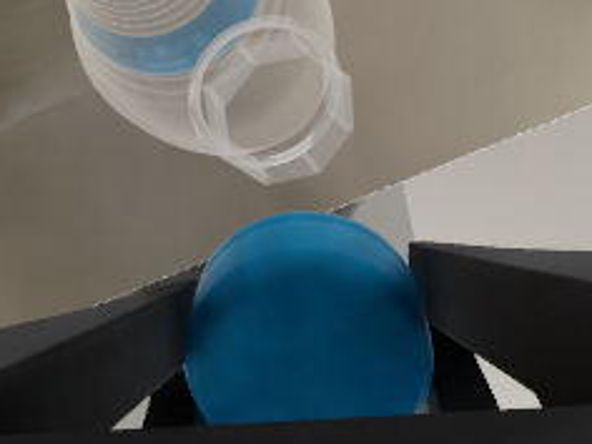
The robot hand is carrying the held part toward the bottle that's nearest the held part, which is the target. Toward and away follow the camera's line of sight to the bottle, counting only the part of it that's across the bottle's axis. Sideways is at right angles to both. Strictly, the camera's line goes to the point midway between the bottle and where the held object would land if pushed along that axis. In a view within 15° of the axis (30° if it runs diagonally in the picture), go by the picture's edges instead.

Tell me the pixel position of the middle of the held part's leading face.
(306, 315)

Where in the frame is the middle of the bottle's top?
(287, 118)

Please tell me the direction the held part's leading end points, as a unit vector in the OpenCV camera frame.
[0.08, -0.27, 0.96]

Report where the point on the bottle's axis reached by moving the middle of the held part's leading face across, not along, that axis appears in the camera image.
(373, 217)

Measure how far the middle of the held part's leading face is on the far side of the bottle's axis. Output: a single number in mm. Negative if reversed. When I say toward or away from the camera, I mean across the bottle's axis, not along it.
+7

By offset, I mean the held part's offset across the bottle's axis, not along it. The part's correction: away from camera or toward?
Toward the camera.

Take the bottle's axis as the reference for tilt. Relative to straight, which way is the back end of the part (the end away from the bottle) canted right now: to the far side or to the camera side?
Camera side

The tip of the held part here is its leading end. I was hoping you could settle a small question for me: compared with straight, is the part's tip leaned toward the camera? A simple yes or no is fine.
No

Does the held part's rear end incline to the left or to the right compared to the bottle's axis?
Left
